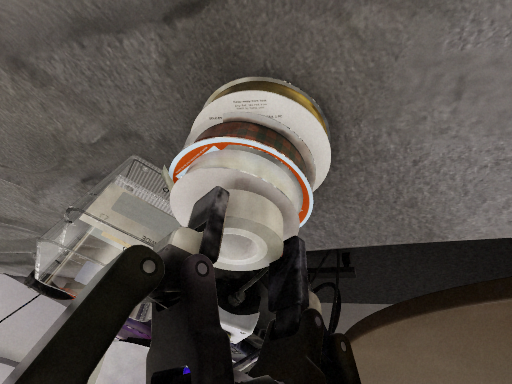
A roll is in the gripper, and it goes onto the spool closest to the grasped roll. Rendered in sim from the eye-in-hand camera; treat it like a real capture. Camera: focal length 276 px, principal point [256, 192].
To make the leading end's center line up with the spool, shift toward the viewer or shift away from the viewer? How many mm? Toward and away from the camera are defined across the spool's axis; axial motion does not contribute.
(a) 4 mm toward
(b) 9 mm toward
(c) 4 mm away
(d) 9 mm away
d

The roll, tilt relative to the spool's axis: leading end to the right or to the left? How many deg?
left, 8 deg

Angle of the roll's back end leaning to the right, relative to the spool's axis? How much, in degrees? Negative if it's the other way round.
+8

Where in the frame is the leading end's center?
[237, 220]

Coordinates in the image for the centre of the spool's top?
[233, 218]

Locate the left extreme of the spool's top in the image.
[169, 198]

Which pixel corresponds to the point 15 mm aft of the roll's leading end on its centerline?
[234, 242]

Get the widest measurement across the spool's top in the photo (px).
134 px

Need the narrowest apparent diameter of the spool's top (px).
79 px

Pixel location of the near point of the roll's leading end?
[247, 189]

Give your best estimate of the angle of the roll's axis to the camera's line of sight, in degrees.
53 deg

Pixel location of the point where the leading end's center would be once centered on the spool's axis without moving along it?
[230, 227]

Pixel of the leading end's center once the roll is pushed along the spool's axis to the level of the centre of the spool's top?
[240, 211]

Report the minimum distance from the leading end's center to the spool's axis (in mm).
9 mm
